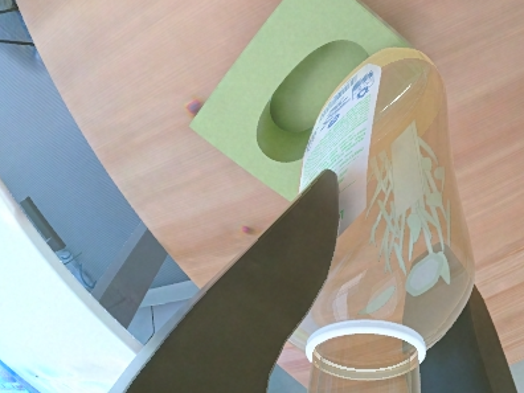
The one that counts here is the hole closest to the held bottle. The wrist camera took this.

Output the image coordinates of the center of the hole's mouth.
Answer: (311, 105)

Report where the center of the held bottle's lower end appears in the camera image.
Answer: (370, 104)

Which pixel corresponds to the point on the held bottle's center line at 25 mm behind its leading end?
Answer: (370, 127)

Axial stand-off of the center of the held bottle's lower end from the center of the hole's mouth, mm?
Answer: 5 mm

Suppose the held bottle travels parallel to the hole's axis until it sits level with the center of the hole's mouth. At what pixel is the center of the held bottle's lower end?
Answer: (369, 100)

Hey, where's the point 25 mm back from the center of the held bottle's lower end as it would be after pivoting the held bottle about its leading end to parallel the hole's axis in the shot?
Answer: (373, 124)

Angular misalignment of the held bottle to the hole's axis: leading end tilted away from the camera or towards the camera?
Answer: Towards

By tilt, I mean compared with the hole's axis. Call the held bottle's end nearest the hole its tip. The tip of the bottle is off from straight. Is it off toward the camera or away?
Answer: toward

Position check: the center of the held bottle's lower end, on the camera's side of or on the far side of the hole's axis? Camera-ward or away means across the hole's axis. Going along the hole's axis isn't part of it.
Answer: Camera's side

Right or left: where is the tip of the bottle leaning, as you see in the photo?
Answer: right

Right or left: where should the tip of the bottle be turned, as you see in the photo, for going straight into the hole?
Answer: left
